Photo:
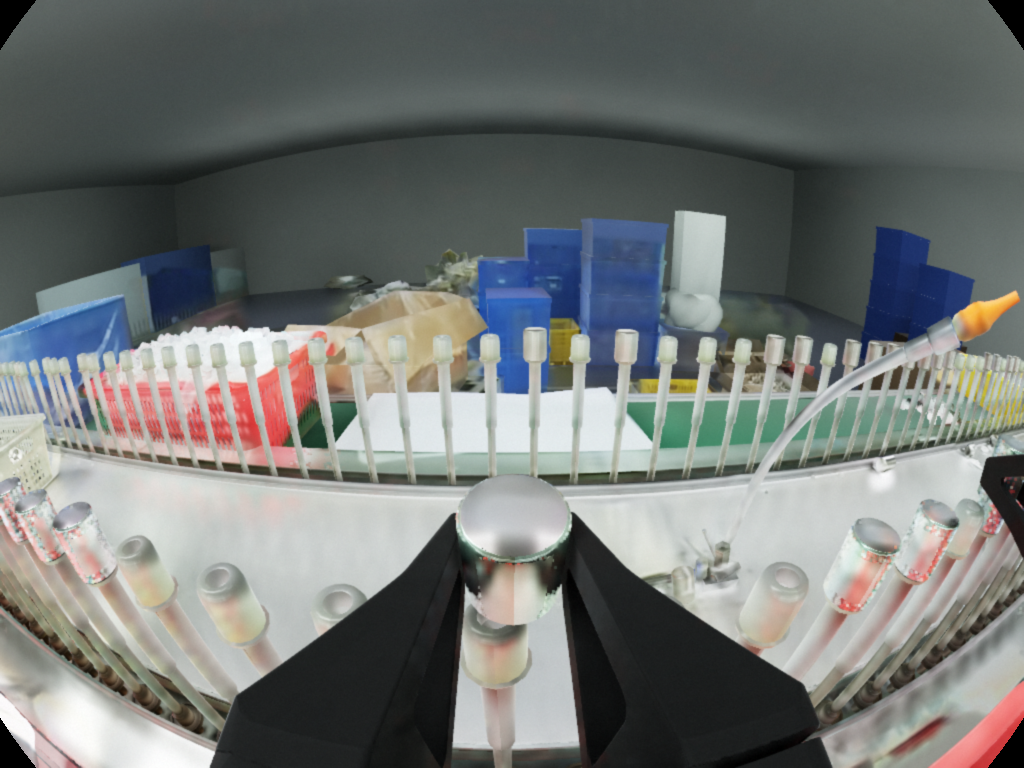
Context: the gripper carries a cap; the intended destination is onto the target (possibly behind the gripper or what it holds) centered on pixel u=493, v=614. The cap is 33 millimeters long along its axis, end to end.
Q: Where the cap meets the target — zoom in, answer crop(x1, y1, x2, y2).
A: crop(330, 410, 590, 670)
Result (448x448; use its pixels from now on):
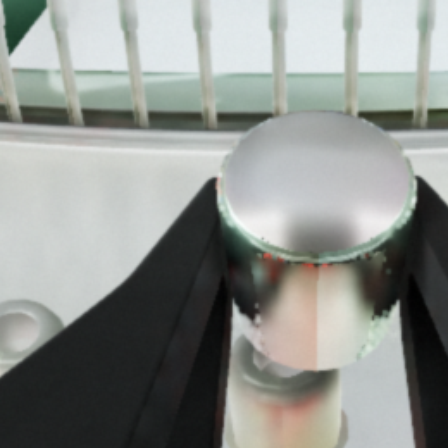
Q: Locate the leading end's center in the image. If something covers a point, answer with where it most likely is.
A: [315, 299]
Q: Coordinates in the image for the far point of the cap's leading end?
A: [312, 235]
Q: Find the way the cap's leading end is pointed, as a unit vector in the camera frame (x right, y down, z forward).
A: [0.00, 0.83, 0.56]
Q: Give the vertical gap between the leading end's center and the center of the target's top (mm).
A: 15.5
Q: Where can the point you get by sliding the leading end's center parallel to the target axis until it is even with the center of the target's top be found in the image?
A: [315, 355]
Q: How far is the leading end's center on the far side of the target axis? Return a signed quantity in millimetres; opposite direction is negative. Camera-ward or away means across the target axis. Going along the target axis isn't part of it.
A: -0.7
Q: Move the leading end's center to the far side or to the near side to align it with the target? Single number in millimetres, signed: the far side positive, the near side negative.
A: 0.7
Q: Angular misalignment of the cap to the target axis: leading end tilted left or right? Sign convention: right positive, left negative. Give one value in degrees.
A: 0
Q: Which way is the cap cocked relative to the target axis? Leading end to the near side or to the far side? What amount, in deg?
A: 12° to the far side
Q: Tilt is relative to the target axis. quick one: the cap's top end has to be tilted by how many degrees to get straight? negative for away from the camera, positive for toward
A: -12°
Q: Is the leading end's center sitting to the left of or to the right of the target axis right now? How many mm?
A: 5.7 mm right
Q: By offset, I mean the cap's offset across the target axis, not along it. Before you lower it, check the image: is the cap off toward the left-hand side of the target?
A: No
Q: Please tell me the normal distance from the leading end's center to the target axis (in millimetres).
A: 5.7
